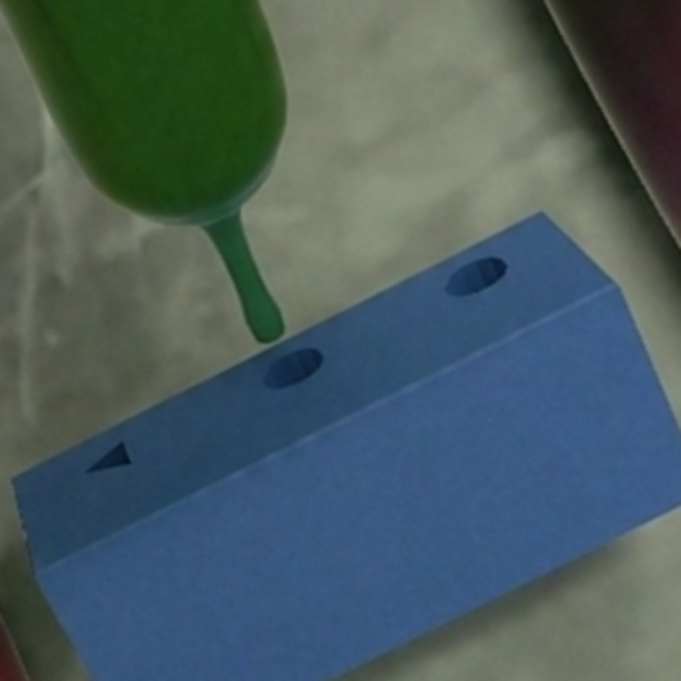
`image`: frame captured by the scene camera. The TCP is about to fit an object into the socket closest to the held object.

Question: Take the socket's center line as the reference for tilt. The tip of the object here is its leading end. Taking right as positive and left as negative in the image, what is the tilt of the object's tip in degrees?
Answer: -1.8°

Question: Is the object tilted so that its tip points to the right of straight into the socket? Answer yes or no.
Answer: no

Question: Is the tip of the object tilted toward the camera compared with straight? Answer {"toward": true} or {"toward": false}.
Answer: {"toward": false}

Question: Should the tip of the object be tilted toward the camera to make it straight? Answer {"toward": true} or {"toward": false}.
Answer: {"toward": true}

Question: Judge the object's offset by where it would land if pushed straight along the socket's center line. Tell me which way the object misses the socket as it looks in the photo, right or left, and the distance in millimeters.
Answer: Left, 0.7 millimeters

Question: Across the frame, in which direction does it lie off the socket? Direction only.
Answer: left

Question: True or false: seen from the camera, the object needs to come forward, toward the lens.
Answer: True
